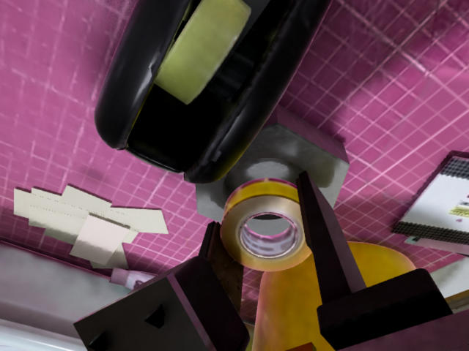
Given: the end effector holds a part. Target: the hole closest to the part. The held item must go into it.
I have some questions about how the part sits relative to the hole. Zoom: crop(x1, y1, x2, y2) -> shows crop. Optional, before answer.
crop(170, 150, 320, 300)
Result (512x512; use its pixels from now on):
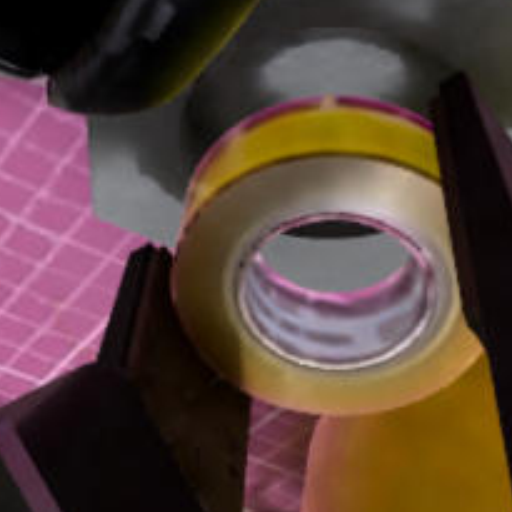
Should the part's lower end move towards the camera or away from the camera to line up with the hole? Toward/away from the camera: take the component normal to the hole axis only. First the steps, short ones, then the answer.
Leading end at (334, 226), hole at (329, 143)
Gap along the axis ≈ 13.7 mm
Pushed straight in, it lands at (331, 159)
Its miss has a component of 15.7 px away from the camera
Scale that way ≈ 4.38 px/mm
Offset = 15.7 / 4.38 = 3.6 mm
Final answer: Towards
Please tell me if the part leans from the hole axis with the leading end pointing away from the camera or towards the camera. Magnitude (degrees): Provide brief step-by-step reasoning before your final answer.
If it were straight, the part would be seen about 51° from end-on
It's seen about 35° from end-on
Its back end leans 51 - 35 = 16° towards the camera, so its leading end points away from the camera
Final answer: Away, 16°
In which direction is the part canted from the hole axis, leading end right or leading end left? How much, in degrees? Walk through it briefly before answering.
Leading end at (334, 226)
10 mm back along its center line: (334, 268)
If it were straight, that would be at (336, 281)
The difference has a component of 1.0 px left
At about 7.12 px/mm, that's 1.0 / 7.12 = 0.1 mm
Its back end leans asin(0.1 / 10) = 1° that way, so its leading end points right
Final answer: Right, 1°
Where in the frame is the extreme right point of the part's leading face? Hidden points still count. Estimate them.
(488, 224)
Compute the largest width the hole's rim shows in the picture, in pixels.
307 px
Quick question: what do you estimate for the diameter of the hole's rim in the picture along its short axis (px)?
211 px
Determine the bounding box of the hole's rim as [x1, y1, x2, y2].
[177, 26, 484, 239]
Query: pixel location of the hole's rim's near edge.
(325, 27)
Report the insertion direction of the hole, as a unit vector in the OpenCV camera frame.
[0.05, -0.69, 0.72]
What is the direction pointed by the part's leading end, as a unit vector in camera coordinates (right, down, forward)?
[0.09, -0.47, 0.88]
